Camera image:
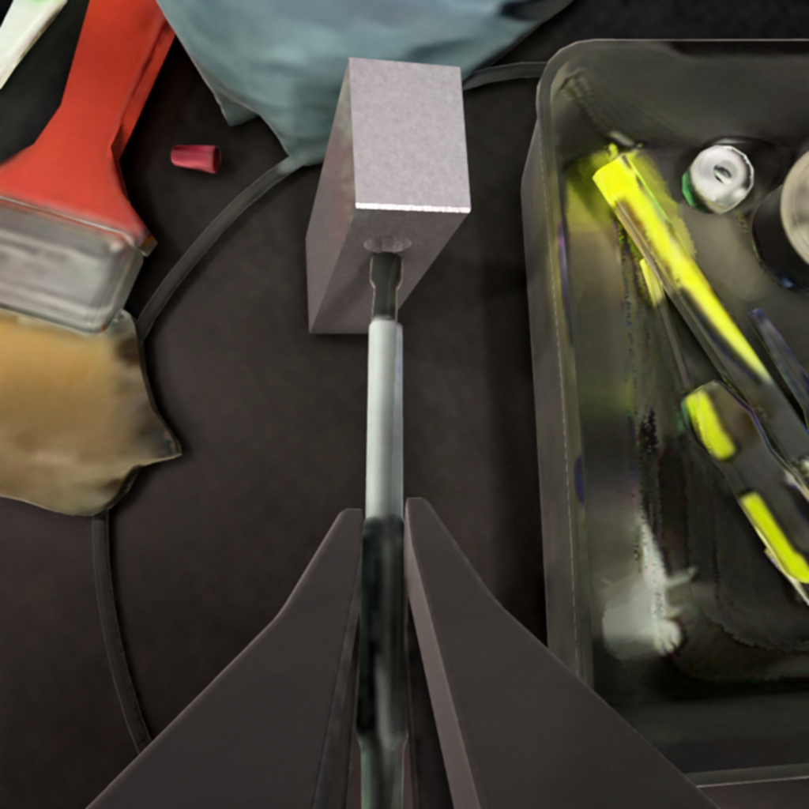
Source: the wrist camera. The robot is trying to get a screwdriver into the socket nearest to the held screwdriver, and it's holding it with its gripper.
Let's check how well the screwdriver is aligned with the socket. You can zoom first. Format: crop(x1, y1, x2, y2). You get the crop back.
crop(300, 210, 490, 400)
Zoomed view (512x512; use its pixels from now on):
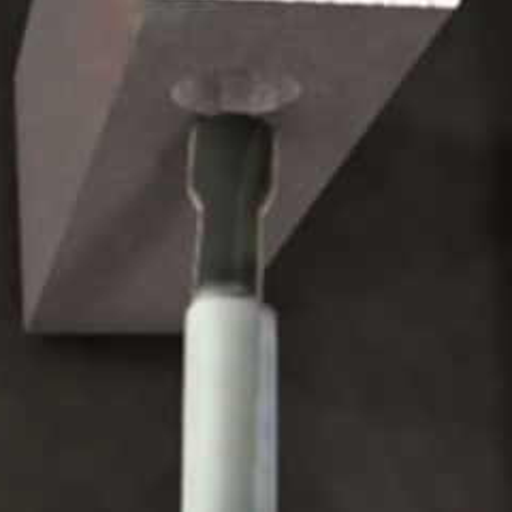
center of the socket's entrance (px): (235, 92)
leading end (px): (234, 129)
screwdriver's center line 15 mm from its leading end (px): (232, 323)
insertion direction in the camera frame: [-0.06, -0.99, 0.16]
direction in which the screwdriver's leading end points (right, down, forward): [0.00, -0.93, 0.36]
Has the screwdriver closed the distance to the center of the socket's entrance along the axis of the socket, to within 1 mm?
yes
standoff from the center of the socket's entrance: 1 mm
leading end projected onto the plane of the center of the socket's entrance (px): (233, 116)
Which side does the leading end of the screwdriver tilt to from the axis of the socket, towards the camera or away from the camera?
away
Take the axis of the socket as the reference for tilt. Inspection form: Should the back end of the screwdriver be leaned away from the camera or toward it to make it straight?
The back end should be leaned 12° away from the camera.
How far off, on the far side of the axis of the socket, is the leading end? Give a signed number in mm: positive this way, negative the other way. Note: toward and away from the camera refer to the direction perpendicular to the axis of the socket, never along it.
+4
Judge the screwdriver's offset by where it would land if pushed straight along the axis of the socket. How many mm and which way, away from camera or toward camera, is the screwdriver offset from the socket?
4 mm away from the camera.
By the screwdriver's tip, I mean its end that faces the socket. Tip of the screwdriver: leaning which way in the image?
Right
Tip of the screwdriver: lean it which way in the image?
Left
